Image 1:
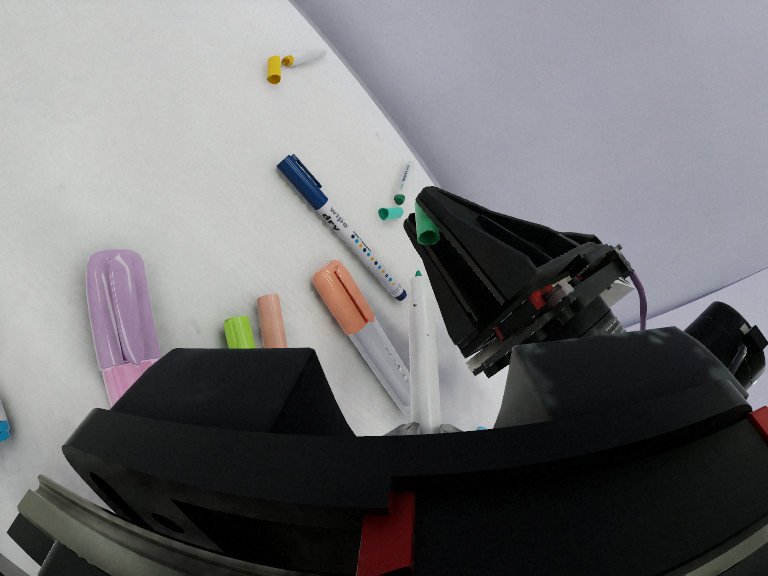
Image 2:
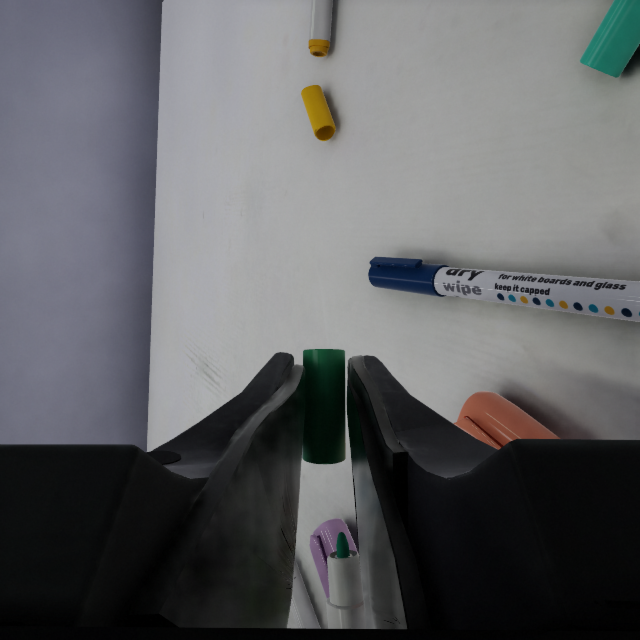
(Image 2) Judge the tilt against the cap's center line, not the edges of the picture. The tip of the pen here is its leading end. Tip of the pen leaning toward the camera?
No

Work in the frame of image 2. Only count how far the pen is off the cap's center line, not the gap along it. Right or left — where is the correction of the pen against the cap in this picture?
Left

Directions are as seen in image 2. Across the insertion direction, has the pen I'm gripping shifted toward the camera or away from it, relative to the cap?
It has shifted away from the camera.

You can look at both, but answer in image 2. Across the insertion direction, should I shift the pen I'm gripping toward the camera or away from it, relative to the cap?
I should shift it toward the camera.

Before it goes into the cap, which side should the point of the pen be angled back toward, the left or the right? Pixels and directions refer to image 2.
It should be angled back toward the right.

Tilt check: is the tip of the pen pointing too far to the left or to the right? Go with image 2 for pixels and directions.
left
